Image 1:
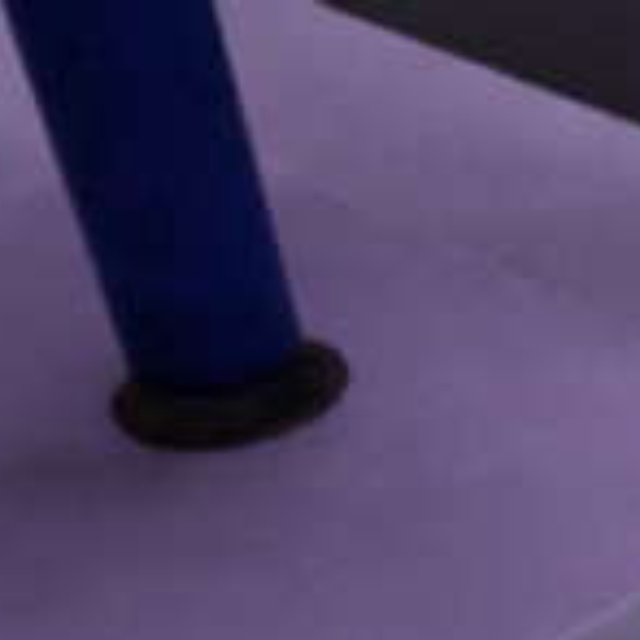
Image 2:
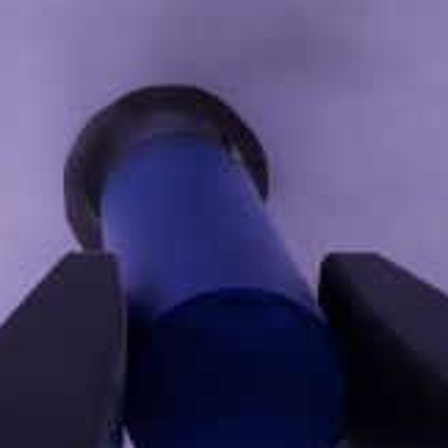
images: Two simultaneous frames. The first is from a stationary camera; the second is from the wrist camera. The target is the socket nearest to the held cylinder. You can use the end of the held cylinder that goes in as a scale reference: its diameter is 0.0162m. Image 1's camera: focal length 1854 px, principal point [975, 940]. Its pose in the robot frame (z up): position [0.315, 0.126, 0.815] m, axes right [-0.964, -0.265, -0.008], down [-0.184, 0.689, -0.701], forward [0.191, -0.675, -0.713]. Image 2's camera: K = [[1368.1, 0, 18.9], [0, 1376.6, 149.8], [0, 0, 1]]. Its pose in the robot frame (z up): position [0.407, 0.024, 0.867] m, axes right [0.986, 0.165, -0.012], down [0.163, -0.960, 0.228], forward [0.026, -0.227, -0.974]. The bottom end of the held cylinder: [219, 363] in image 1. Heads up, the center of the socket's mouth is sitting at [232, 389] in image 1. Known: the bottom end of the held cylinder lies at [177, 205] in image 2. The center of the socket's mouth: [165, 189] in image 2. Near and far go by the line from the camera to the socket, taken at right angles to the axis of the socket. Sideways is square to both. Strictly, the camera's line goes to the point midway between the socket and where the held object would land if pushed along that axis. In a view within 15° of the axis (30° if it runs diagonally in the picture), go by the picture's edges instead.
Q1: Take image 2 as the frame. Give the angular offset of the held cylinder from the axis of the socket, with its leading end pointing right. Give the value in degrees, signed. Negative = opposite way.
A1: 1

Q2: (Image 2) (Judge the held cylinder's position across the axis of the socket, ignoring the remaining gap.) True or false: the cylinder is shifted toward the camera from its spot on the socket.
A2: False

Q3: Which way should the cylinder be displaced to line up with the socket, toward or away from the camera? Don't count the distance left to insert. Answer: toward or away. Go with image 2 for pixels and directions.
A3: toward

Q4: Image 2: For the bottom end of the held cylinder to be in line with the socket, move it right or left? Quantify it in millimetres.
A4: Left, 0.6 mm
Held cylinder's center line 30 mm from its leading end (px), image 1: [119, 31]
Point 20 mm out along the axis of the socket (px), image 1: [165, 180]
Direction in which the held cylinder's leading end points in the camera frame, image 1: [-0.01, 0.70, 0.71]
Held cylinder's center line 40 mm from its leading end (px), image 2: [219, 346]
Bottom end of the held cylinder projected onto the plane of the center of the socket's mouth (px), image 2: [175, 200]
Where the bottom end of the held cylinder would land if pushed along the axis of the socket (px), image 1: [225, 382]
